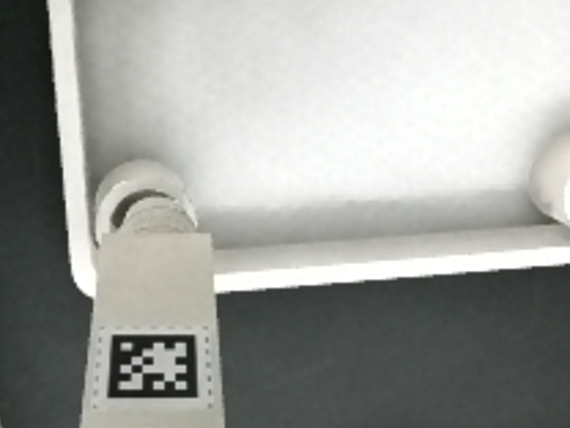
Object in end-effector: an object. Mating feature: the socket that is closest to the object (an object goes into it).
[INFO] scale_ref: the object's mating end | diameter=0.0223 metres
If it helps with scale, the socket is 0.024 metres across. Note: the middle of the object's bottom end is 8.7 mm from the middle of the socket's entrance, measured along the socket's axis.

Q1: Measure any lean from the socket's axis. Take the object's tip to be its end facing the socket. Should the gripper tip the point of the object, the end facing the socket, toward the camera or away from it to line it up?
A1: Away from it

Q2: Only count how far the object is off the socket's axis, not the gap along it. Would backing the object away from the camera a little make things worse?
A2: No

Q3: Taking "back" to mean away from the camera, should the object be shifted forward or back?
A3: back

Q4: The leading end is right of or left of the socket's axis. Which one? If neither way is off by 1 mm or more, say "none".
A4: Right

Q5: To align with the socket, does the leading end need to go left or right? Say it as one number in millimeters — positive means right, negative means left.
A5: -3

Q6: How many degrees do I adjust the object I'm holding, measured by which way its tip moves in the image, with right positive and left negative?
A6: -9°
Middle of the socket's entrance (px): [147, 226]
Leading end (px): [157, 221]
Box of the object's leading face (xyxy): [124, 194, 189, 247]
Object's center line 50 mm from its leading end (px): [155, 333]
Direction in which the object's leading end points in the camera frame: [-0.04, -0.58, 0.81]
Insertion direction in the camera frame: [-0.13, -0.28, 0.95]
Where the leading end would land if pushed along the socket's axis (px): [155, 214]
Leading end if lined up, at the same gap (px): [149, 234]
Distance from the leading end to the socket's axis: 5 mm
